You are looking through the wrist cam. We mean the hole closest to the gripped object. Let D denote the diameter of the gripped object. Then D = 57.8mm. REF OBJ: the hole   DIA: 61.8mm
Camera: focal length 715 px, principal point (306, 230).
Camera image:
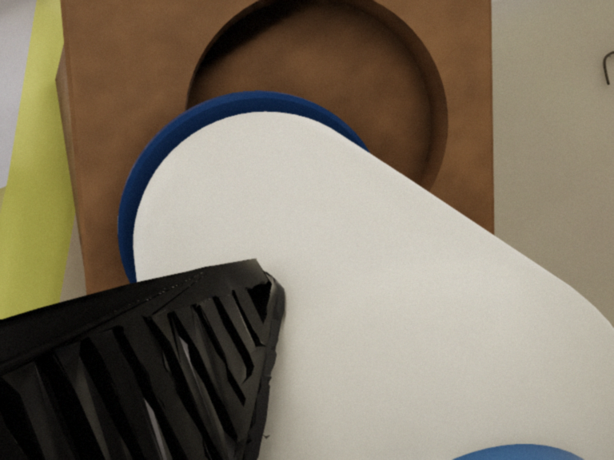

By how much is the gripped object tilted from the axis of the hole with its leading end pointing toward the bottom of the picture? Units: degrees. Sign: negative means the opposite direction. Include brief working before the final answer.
Leading end at (255, 224)
50 mm back along its center line: (319, 328)
If it were straight, that would be at (279, 263)
The difference has a component of 68.0 px toward the bottom of the picture
At about 6.54 px/mm, that's 68.0 / 6.54 = 10.4 mm
Its back end leans asin(10.4 / 50) = 12° that way, so its leading end points toward the top of the picture
=> -12
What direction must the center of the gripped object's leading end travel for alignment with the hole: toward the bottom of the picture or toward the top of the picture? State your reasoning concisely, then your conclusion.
Leading end at (255, 224), hole at (319, 125)
Gap along the axis ≈ 11.8 mm
Pushed straight in, it lands at (252, 219)
Its miss has a component of 93.5 px toward the bottom of the picture
Scale that way ≈ 4.32 px/mm
Offset = 93.5 / 4.32 = 21.6 mm
=> Up
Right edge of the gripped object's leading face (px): (381, 217)
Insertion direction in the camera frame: [-0.14, -0.12, 0.98]
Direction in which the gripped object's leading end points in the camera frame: [-0.26, -0.32, 0.91]
